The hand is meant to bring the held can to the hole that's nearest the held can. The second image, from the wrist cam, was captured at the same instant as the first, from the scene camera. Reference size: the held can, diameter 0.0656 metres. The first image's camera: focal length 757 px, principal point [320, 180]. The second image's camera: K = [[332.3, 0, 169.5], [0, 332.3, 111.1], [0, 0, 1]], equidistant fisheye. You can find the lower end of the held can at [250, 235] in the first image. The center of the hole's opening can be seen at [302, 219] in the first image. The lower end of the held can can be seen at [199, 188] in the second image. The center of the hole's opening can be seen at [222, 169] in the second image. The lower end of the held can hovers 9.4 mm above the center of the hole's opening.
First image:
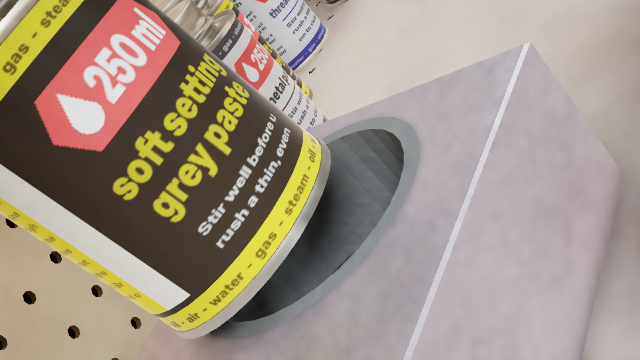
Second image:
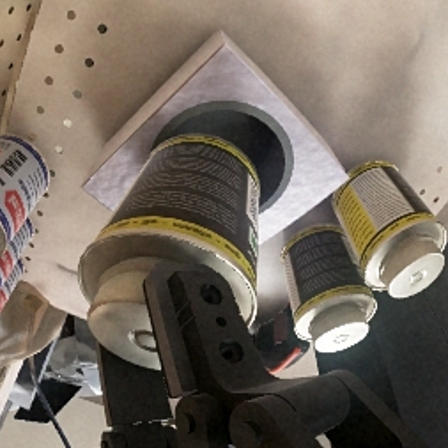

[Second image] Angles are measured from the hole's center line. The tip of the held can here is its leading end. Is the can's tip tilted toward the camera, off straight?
No.

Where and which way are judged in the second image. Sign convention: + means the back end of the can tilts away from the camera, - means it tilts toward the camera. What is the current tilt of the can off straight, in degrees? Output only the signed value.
-4

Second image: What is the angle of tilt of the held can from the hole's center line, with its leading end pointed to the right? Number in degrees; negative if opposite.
8

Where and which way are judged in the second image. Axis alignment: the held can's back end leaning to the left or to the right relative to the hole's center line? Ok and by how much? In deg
left, 8 deg

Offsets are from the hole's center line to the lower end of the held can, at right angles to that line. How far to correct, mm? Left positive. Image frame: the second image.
-12.7 mm

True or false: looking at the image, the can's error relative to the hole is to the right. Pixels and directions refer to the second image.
False

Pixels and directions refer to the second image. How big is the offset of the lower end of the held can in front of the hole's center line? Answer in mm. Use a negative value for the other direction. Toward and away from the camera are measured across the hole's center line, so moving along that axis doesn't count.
-6.0

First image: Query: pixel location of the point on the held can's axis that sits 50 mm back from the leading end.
[100, 123]

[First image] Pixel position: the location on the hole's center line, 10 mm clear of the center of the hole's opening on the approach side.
[279, 196]

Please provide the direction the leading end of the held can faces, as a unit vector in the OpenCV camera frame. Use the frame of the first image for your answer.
[0.74, 0.59, 0.33]

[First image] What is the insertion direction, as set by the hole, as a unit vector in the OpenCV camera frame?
[0.63, 0.67, 0.40]

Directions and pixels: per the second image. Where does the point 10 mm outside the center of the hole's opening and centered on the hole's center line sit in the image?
[222, 179]

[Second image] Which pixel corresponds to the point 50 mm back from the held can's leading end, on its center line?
[180, 249]

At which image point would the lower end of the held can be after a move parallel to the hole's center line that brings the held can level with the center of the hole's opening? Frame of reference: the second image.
[199, 179]

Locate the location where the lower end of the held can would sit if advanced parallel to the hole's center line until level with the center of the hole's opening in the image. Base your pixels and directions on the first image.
[272, 256]

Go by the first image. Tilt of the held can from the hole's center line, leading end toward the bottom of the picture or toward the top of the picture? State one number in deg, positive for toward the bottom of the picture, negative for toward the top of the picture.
-7

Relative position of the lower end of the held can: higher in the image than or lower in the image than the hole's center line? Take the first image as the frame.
lower

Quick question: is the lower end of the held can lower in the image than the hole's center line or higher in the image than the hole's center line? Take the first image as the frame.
lower
